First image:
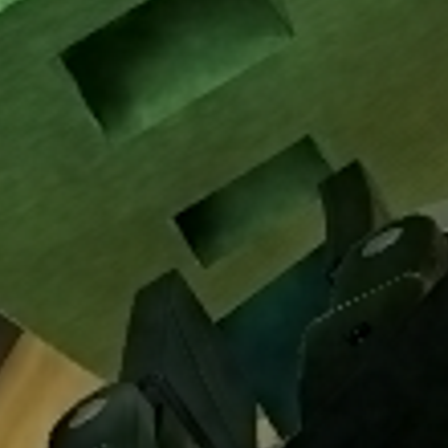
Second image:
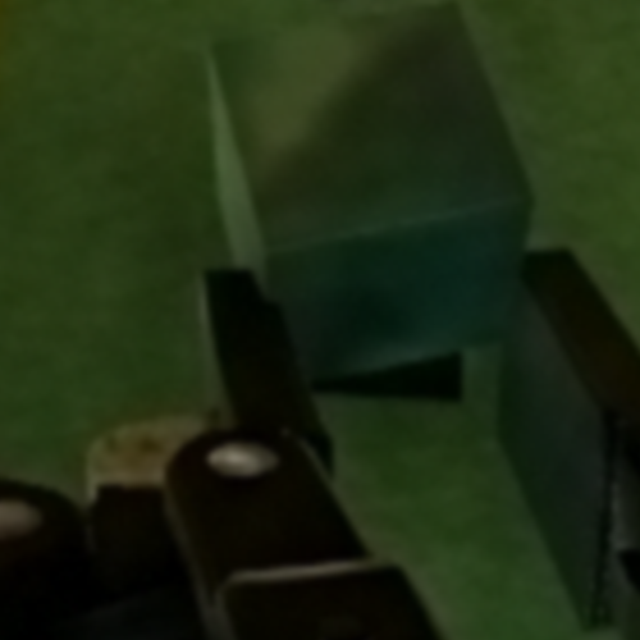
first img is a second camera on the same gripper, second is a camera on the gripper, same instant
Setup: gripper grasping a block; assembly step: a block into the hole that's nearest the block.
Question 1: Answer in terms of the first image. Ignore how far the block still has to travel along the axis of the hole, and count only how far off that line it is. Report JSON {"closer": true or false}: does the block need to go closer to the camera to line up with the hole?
{"closer": false}
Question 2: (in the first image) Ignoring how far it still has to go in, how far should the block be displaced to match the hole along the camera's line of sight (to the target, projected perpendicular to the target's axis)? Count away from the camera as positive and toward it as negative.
+8.6 mm
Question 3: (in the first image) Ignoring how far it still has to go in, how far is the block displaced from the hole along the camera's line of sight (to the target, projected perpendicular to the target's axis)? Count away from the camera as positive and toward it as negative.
-8.6 mm
